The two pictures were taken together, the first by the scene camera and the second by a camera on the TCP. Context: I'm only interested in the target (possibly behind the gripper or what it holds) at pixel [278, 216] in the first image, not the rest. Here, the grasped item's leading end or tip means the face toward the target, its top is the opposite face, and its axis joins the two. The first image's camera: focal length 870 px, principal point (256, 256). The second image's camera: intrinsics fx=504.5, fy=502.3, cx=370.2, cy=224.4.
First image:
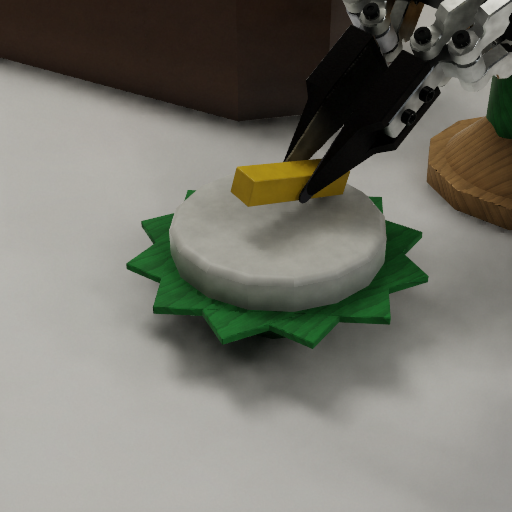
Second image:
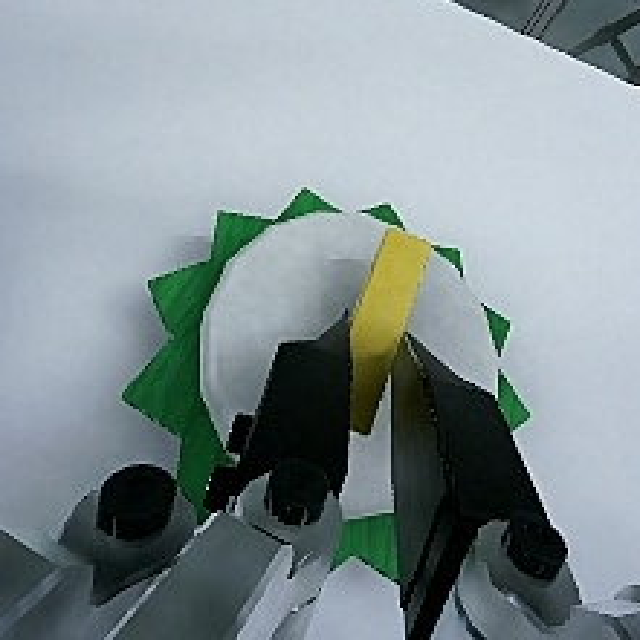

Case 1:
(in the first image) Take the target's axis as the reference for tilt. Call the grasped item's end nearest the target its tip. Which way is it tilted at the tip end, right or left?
left
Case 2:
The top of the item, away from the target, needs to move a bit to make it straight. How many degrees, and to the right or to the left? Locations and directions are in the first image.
14° to the left
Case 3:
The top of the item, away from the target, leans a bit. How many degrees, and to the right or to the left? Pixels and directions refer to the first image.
14° to the right
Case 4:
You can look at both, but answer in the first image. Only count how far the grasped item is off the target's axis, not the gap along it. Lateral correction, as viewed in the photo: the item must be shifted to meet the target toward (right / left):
Left
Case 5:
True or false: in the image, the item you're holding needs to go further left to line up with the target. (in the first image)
True
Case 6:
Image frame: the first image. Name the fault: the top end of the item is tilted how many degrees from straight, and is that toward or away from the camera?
4 degrees away from the camera
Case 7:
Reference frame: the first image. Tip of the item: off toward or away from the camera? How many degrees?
Toward, 4°
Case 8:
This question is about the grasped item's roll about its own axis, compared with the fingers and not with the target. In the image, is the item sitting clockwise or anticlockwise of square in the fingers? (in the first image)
clockwise
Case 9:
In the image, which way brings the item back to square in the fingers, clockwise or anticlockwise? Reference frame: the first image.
anticlockwise
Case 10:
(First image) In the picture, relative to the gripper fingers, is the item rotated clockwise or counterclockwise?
It's rotated clockwise.
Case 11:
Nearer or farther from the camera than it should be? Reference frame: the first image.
farther
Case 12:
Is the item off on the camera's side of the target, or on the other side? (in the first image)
the other side
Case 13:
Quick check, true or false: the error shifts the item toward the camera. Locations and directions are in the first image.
False
